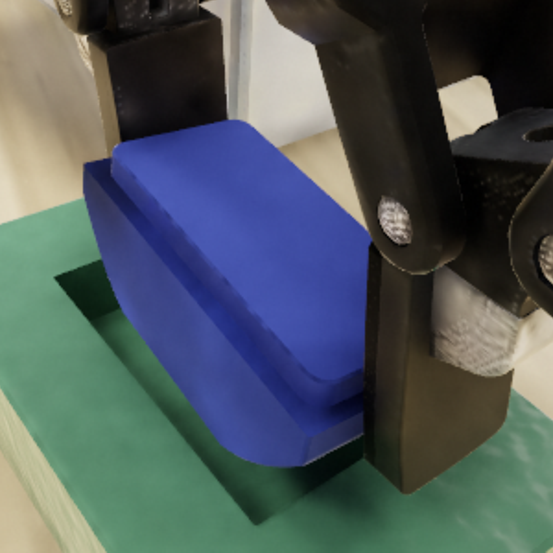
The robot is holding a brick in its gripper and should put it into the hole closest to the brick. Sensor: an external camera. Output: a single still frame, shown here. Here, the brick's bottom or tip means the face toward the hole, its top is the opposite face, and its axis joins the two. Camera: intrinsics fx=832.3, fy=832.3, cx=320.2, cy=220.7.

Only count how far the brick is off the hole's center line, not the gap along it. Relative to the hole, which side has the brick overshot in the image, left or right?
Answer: Right
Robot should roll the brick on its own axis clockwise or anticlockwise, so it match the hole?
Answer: anticlockwise
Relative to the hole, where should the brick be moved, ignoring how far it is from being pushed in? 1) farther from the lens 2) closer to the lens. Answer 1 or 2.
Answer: 1
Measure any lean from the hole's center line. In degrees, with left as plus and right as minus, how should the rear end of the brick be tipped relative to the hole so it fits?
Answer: +5°
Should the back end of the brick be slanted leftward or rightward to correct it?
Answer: It should be slanted leftward.
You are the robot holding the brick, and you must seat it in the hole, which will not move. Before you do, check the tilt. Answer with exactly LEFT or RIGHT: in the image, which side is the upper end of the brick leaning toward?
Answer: RIGHT
